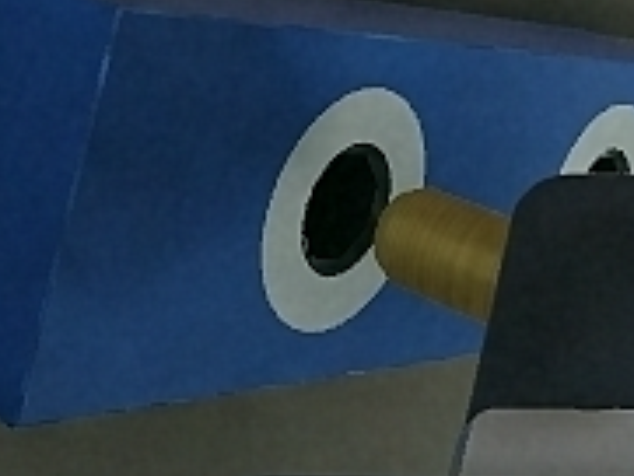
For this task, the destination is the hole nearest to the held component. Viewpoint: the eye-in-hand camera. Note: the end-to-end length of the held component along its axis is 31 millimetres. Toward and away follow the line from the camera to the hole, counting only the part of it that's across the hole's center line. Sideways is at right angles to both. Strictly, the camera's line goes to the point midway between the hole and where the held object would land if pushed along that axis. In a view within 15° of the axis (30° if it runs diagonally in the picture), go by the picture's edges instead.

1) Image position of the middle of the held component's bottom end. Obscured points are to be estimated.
(396, 228)
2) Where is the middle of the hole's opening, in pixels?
(347, 208)
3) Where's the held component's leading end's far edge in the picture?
(420, 237)
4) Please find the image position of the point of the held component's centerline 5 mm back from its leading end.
(446, 249)
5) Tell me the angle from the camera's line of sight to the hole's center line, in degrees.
55
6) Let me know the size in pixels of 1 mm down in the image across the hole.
12.2
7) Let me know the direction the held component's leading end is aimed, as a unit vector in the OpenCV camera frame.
[-0.82, -0.22, 0.53]
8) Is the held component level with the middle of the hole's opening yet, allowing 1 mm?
no
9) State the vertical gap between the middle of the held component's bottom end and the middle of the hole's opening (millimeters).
9.4
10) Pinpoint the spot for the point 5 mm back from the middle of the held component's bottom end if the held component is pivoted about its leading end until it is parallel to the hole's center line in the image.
(447, 247)
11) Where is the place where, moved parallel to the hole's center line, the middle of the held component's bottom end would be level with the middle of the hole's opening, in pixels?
(306, 193)
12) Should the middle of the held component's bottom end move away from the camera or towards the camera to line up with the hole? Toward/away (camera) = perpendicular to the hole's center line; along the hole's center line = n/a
away
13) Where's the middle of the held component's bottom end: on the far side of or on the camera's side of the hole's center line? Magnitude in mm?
6.3 mm to the camera's side
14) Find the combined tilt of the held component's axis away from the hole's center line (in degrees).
1
